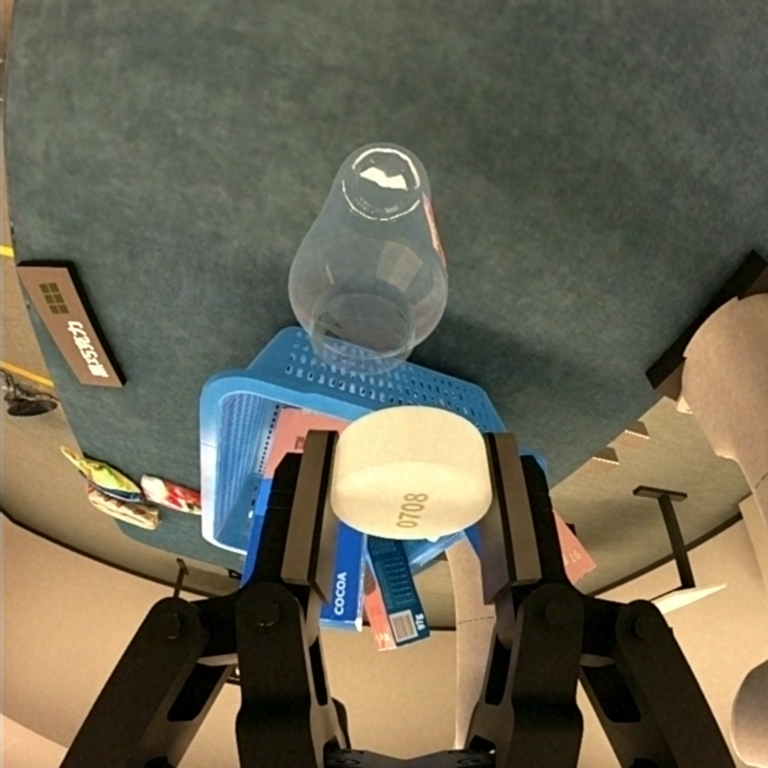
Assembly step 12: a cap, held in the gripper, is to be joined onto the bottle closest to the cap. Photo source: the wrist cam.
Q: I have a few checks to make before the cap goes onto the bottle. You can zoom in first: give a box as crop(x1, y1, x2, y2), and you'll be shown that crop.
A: crop(250, 230, 570, 550)
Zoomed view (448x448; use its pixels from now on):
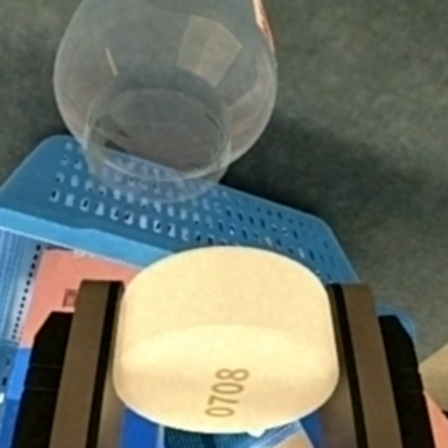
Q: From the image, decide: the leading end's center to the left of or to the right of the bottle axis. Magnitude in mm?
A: Right, 15.2 mm
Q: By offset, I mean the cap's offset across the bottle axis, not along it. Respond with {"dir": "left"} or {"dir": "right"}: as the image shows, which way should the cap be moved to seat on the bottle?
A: {"dir": "left"}
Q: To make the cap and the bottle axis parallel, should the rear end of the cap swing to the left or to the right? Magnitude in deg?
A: Left, 0.6°
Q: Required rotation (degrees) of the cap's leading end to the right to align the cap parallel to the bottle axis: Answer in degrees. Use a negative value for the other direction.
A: 0.6
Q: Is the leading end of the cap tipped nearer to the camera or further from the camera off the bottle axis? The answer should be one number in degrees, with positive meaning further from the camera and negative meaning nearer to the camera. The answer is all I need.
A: 0.3
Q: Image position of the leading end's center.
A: (224, 309)
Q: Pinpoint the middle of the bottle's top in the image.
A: (153, 173)
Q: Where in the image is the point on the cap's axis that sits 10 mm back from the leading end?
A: (225, 359)
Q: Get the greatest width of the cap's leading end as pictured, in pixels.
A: 206 px
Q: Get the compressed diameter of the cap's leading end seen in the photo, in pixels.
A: 117 px
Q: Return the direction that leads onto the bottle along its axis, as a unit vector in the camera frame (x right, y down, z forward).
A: [0.04, -0.72, 0.69]
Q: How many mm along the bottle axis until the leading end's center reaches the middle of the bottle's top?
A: 34.5 mm
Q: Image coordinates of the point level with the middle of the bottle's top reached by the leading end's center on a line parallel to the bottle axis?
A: (223, 175)
